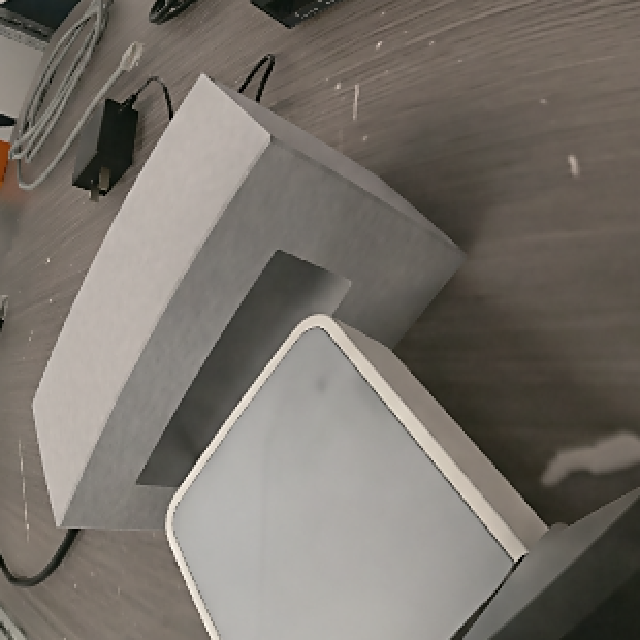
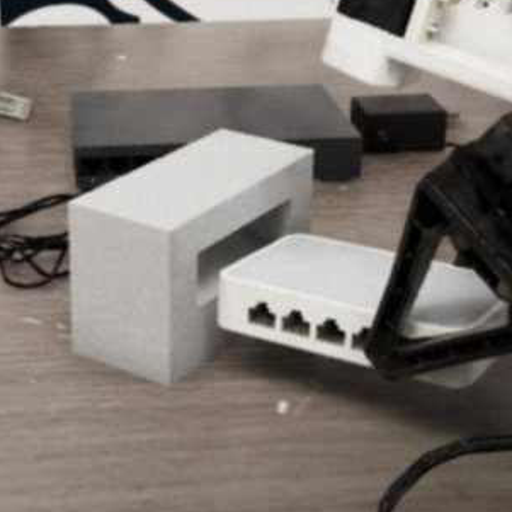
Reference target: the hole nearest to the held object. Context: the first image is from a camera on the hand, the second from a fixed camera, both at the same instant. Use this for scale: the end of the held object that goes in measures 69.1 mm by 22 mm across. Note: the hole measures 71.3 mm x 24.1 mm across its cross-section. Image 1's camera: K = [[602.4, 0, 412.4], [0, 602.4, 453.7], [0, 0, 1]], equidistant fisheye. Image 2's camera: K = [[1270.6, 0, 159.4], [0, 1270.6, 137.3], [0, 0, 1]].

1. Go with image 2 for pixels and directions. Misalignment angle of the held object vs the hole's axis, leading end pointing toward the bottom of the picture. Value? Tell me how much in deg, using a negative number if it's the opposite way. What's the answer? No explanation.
3.2

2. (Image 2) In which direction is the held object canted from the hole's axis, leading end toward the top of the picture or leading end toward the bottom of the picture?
Down

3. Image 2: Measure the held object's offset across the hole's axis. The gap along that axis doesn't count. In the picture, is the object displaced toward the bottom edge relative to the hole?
Yes

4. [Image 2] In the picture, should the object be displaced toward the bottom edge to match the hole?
No

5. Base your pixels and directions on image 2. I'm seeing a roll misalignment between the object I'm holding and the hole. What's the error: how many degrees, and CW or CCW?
5.9° CW

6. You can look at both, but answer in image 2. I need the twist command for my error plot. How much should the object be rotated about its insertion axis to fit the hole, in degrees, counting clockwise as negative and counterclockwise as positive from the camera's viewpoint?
5.9°

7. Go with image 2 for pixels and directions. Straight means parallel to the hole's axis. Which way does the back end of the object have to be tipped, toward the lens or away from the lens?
Toward the lens

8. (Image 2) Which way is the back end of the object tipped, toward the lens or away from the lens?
Away from the lens

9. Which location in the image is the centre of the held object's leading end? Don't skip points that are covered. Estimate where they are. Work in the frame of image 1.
[261, 427]

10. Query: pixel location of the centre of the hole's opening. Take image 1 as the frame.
[236, 387]

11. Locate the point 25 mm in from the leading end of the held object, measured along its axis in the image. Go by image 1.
[304, 500]

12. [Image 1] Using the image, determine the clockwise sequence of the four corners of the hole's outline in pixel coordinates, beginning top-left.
[277, 248], [355, 282], [210, 490], [134, 484]

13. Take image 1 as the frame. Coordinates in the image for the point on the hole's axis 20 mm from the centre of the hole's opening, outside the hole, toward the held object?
[267, 446]

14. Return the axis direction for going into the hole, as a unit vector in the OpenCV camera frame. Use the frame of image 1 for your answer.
[-0.52, -0.71, 0.48]

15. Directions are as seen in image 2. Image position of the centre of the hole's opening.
[246, 250]

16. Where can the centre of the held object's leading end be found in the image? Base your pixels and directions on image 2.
[253, 276]

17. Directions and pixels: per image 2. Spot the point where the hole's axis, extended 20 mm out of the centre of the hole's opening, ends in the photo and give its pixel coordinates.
[287, 262]

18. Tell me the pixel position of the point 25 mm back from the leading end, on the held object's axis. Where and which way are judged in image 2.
[308, 289]

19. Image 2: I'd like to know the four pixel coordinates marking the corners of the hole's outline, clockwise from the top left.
[197, 253], [291, 197], [289, 248], [197, 309]

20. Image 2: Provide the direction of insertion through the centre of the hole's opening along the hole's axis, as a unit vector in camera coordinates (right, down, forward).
[-0.81, -0.19, 0.56]

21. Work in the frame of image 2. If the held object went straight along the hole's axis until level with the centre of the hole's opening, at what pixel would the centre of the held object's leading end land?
[239, 272]

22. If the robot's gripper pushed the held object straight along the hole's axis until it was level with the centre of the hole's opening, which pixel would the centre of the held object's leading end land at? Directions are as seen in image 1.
[250, 407]

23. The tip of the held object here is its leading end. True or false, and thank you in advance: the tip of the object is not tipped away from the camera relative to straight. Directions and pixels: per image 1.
False
